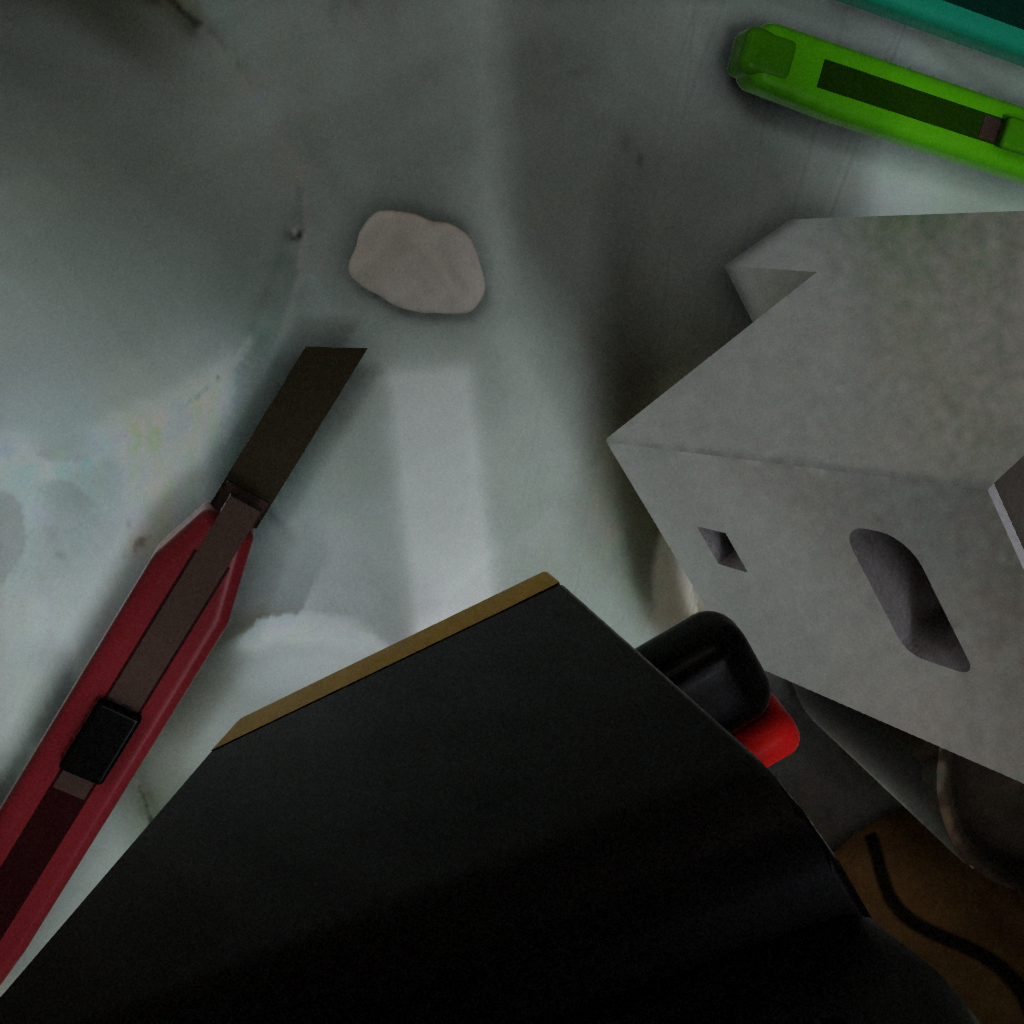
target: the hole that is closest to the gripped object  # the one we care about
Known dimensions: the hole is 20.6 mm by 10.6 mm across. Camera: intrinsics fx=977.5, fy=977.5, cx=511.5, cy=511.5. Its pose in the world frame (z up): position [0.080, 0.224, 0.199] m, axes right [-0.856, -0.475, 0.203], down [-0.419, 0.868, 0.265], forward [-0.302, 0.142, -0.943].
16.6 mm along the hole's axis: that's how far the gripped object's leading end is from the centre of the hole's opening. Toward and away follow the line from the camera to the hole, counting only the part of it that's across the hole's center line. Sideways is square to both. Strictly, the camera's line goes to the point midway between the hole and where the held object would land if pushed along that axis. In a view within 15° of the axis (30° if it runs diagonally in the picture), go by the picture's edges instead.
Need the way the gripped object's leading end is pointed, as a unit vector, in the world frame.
[-0.50, -0.86, 0.09]

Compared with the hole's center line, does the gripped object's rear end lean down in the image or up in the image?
up

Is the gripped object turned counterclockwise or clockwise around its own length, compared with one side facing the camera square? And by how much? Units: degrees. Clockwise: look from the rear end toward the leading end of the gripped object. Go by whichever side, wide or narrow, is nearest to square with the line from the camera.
clockwise, 36 degrees

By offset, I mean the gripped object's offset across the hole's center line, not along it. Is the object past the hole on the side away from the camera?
Yes

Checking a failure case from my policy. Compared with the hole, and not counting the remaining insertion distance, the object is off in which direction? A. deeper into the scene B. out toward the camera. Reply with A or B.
A

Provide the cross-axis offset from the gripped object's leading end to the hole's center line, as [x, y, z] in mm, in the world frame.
[-1.1, -1.5, 7.6]

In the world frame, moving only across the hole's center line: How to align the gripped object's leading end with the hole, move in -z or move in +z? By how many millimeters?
+z, 7.6 mm

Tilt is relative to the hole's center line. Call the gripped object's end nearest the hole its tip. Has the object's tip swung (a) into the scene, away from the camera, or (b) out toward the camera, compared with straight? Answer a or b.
b

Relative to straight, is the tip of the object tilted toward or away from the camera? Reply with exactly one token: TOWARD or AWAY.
TOWARD

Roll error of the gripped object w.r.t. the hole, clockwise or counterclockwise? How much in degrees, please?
clockwise, 1 degree

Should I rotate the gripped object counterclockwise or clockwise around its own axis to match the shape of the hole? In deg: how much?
counterclockwise, 1 degree

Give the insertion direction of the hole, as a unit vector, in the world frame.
[-0.47, -0.85, -0.23]

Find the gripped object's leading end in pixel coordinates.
(763, 671)

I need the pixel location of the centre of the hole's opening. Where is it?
(906, 599)

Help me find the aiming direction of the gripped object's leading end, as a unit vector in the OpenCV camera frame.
[0.85, -0.52, -0.06]

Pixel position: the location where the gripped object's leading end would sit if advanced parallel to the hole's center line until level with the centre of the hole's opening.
(857, 584)

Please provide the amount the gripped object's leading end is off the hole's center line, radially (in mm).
7.9 mm
